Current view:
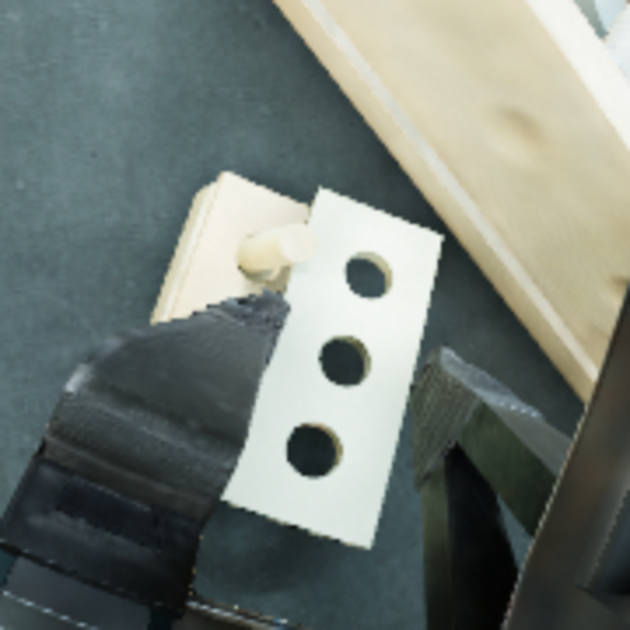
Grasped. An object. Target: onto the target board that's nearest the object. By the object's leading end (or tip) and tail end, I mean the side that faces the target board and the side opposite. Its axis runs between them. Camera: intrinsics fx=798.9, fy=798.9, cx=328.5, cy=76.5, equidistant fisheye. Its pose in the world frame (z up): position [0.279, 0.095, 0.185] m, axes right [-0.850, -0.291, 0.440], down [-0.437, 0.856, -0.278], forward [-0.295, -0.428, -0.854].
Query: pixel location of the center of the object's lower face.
[337, 364]
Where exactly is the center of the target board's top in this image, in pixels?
[233, 338]
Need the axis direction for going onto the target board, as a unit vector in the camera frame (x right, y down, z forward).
[-0.44, 0.28, 0.85]
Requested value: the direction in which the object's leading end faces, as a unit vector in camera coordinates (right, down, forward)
[-0.30, 0.54, 0.78]
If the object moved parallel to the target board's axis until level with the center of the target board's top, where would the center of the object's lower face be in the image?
[295, 360]
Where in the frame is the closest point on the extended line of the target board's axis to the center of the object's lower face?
[269, 341]
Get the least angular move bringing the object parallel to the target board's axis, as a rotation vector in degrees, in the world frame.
[-13, -13, 0]
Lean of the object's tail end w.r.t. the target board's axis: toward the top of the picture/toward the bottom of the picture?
Up
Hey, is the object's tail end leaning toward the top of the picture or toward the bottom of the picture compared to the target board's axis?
Up
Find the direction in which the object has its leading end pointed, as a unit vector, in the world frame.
[-0.22, 0.22, -0.95]
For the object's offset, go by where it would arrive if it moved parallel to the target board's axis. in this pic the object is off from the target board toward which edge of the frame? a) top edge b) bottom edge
b
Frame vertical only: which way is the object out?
Toward the bottom
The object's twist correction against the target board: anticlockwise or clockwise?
The twist correction is anticlockwise.
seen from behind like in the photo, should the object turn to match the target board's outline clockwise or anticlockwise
anticlockwise
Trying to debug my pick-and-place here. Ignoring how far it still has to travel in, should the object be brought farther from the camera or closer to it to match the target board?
Closer
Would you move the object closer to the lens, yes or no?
Yes
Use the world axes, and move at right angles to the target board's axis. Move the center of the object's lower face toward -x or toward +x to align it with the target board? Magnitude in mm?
+x, 15.7 mm
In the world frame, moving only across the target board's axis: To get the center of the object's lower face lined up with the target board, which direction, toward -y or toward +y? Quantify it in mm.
+y, 0.3 mm
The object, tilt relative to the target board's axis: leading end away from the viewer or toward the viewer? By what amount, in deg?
Away, 9°
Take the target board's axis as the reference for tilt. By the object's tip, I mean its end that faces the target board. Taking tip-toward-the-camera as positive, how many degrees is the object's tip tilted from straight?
-9 degrees
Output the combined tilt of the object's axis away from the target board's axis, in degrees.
18°
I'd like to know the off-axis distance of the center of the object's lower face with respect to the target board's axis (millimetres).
15.7 mm
